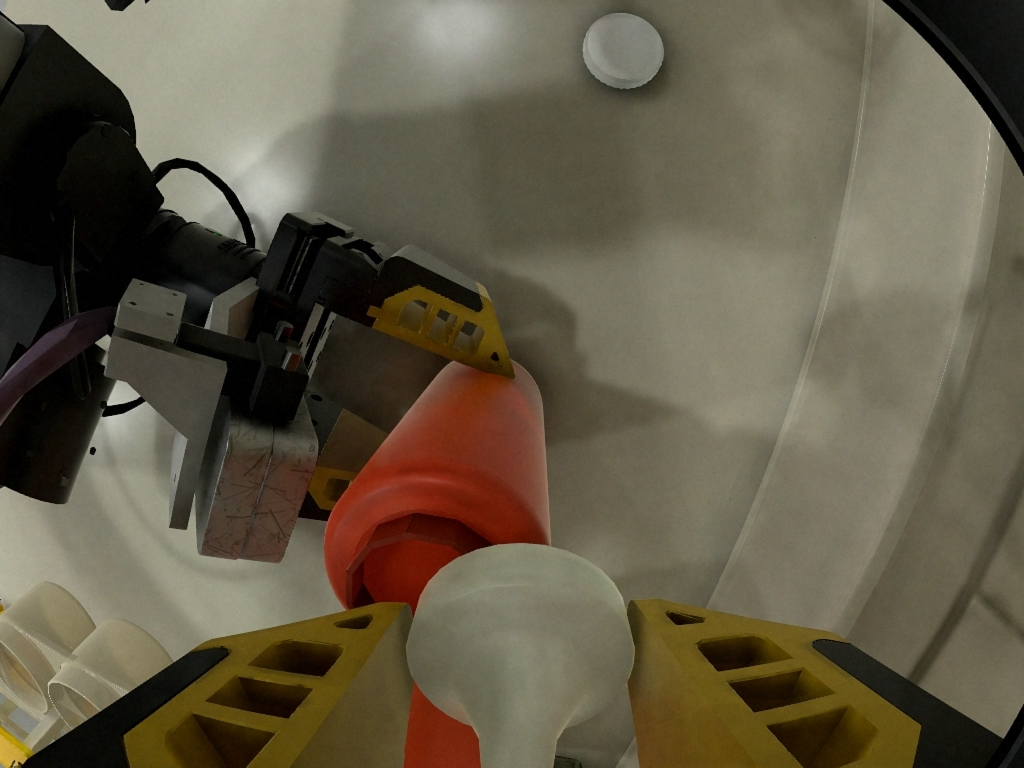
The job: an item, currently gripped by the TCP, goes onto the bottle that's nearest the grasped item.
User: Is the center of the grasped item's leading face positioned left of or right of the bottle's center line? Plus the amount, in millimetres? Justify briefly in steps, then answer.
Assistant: Leading end at x=521, y=626, bottle at x=423, y=604
Gap along the axis ≈ 7.4 mm
Pushed straight on, it lands at x=521, y=603
Its miss has a component of 97.3 px right
Scale that way ≈ 4.89 px/mm
Offset = 97.3 / 4.89 = 19.9 mm
Answer: right, 19.9 mm
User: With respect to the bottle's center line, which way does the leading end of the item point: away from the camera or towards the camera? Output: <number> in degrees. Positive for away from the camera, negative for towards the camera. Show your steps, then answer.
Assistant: Leading end at x=521, y=626
30 mm back along its center line: x=517, y=750
If it were straight, that would be at x=516, y=748
The difference has a component of 2.5 px away from the camera
At about 3.87 px/mm, that's 2.5 / 3.87 = 0.6 mm
Its tail end leans asin(0.6 / 30) = 1° that way, so its leading end points towards the camera
Answer: -1
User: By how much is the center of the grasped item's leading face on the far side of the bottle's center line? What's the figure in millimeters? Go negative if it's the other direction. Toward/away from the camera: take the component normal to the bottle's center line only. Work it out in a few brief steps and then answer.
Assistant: Leading end at x=521, y=626, bottle at x=423, y=604
Gap along the axis ≈ 7.4 mm
Pushed straight on, it lands at x=521, y=603
Its miss has a component of 17.2 px towards the camera
Scale that way ≈ 3.74 px/mm
Offset = 17.2 / 3.74 = 4.6 mm
Answer: -4.6
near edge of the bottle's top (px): x=430, y=535
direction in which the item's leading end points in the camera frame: [0.03, -0.26, 0.97]
